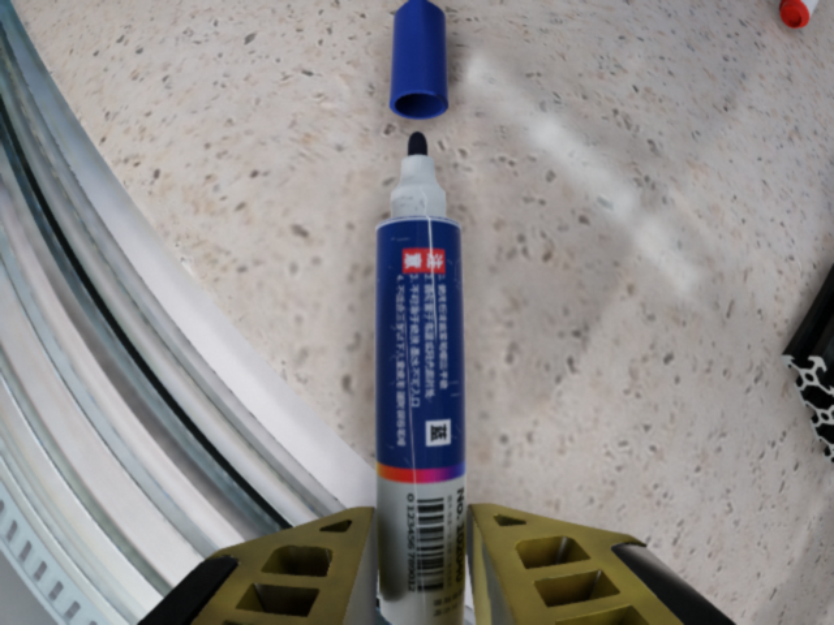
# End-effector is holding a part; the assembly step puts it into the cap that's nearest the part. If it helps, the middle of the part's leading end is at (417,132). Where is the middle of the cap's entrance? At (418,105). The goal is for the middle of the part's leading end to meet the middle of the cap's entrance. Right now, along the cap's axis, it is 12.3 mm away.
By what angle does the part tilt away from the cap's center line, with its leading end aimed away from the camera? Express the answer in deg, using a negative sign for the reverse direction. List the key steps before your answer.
If it were straight, the part would be seen about 62° from end-on
It's seen about 60° from end-on
Its tail end leans 62 - 60 = 2° nearer to the camera, so its leading end points further from the camera
So: 2
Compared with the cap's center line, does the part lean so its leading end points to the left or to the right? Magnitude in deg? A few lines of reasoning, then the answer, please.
Leading end at (417,132)
50 mm back along its center line: (419,350)
If it were straight, that would be at (415,350)
The difference has a component of 4.5 px to the right
At about 4.77 px/mm, that's 4.5 / 4.77 = 0.9 mm
Its tail end leans asin(0.9 / 50) = 1° that way, so its leading end points to the left
So: Left, 1 deg
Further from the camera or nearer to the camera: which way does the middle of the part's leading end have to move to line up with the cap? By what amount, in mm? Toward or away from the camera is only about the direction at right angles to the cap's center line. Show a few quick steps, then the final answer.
Leading end at (417,132), cap at (418,105)
Gap along the axis ≈ 12.3 mm
Pushed straight in, it lands at (417,89)
Its miss has a component of 16.6 px nearer to the camera
Scale that way ≈ 2.03 px/mm
Offset = 16.6 / 2.03 = 8.2 mm
So: Further, 8.2 mm
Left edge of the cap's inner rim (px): (394,105)
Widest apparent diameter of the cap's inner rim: 48 px
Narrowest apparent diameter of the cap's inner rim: 24 px
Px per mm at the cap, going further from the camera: 1.9
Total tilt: 3 deg
